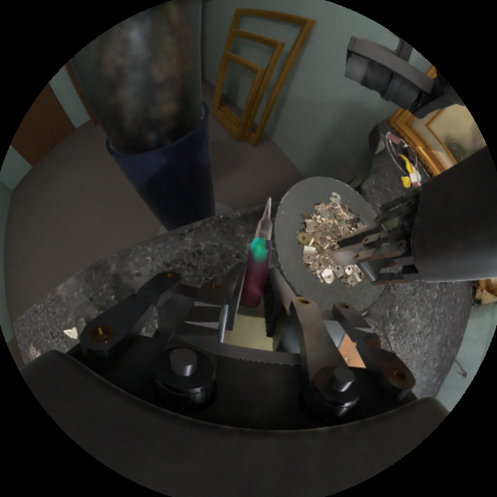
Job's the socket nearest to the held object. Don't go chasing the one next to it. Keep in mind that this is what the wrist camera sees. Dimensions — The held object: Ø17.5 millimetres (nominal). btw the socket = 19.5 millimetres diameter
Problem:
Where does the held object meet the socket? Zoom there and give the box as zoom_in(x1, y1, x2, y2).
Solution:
zoom_in(200, 200, 320, 320)
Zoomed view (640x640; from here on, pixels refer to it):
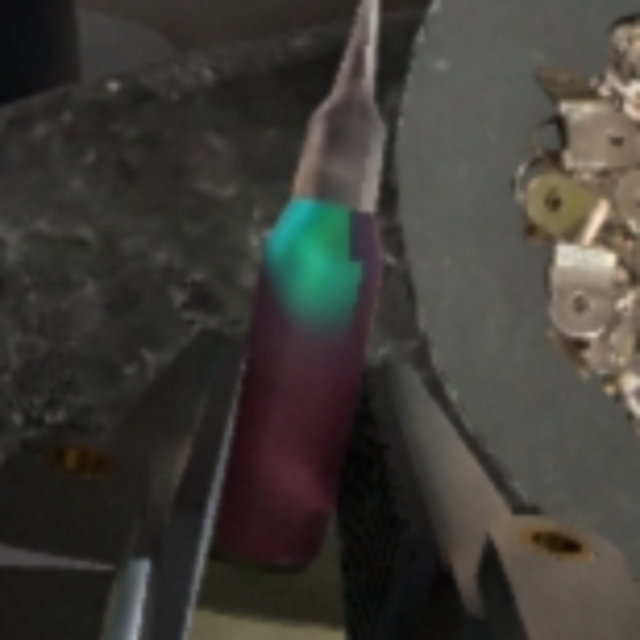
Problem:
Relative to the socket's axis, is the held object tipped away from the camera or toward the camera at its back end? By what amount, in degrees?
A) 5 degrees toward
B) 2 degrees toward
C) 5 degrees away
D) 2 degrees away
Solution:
A
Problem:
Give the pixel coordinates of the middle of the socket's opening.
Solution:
[250, 555]
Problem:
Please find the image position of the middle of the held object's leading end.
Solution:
[267, 545]
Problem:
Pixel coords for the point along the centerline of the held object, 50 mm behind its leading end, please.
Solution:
[331, 213]
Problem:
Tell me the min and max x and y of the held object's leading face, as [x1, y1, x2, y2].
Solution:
[210, 525, 323, 566]
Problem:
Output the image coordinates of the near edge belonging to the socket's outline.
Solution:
[246, 570]
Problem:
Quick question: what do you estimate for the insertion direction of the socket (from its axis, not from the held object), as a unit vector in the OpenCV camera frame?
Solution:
[-0.18, 0.98, -0.07]
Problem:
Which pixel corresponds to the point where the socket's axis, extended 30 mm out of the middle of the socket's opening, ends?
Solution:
[284, 373]
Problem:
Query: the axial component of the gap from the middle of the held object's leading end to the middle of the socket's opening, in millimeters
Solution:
4.7 mm
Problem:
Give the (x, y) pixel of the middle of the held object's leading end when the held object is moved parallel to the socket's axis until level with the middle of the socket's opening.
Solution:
[261, 574]
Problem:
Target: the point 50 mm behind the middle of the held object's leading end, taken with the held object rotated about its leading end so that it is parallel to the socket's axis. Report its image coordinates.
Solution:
[329, 215]
